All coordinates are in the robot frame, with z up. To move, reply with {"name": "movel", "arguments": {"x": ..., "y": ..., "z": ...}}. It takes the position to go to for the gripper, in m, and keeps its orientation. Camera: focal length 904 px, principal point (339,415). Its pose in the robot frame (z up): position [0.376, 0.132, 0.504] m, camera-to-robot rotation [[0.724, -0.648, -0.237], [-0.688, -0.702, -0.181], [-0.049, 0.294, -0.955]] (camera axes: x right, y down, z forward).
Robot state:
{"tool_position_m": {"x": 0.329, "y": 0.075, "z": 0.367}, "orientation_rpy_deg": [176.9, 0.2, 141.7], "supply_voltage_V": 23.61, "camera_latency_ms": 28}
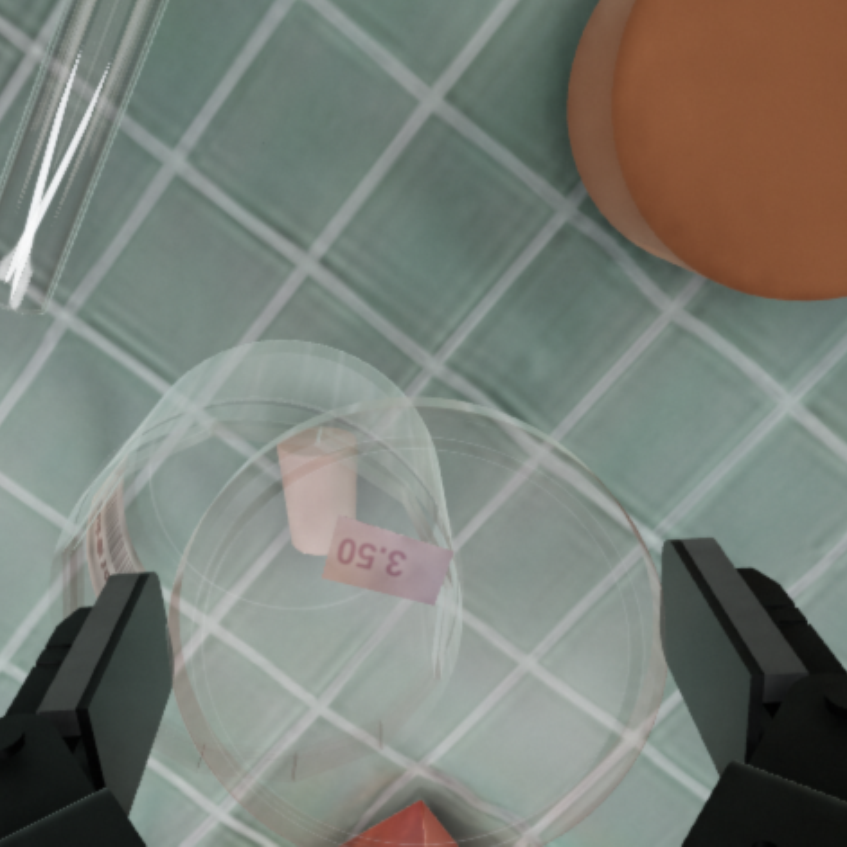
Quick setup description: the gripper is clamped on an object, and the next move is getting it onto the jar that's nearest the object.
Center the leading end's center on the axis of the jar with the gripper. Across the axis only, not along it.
{"name": "movel", "arguments": {"x": 0.305, "y": 0.092, "z": 0.367}}
